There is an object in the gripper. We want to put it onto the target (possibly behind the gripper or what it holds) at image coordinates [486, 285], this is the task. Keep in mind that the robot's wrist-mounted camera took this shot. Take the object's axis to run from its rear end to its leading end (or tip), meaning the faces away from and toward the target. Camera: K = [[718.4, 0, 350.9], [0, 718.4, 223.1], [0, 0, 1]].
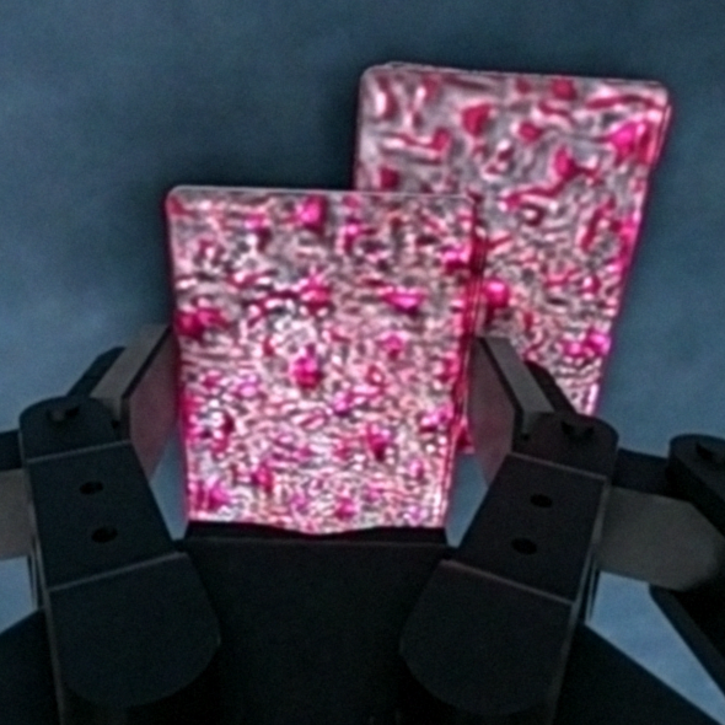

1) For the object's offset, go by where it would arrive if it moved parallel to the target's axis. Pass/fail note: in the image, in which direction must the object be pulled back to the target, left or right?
Right
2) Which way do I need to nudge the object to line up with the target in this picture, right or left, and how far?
Right, 37 mm
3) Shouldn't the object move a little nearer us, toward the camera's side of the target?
Yes
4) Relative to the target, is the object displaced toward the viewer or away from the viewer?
Away from the viewer
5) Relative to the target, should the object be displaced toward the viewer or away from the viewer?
Toward the viewer
